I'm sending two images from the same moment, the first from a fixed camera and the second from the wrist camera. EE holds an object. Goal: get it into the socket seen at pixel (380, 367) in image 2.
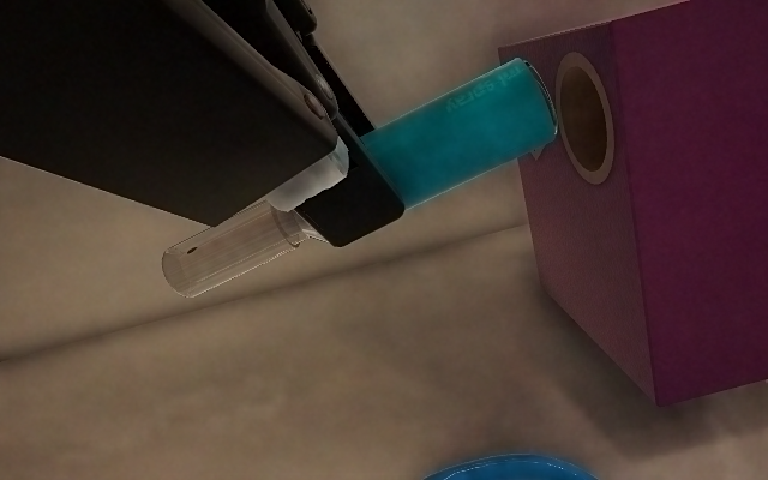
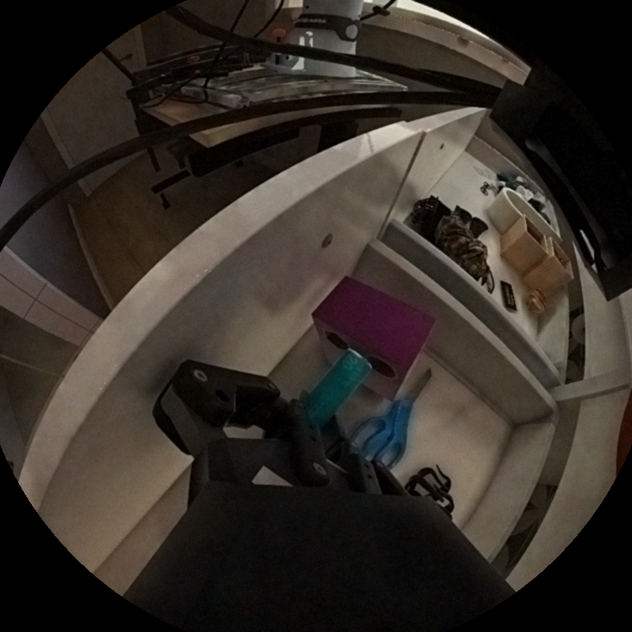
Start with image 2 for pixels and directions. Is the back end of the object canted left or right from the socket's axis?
left
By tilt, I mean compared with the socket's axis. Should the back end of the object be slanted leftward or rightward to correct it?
It should be slanted rightward.
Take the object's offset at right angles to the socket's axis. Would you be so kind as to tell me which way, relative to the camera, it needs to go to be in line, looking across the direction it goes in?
Away from the camera
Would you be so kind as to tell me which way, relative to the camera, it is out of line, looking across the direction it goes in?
Toward the camera
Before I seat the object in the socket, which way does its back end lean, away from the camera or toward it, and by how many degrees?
Away from the camera, by 13 degrees.
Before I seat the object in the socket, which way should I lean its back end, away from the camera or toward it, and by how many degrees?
Toward the camera, by 13 degrees.
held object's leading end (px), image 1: (542, 96)
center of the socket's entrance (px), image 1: (581, 119)
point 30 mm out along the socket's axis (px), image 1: (459, 152)
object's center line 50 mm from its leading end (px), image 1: (370, 180)
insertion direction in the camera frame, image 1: [0.97, -0.25, 0.00]
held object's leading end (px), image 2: (360, 357)
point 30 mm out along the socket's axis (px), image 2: (357, 400)
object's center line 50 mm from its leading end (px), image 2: (315, 410)
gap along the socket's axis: 3 mm
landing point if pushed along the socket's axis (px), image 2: (363, 353)
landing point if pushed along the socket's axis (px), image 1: (554, 93)
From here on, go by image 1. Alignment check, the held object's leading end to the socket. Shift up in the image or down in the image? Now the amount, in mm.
down, 8 mm
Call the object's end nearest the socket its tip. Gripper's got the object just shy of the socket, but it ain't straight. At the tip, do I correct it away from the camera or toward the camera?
Away
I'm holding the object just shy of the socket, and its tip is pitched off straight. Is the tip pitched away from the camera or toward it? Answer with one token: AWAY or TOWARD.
TOWARD
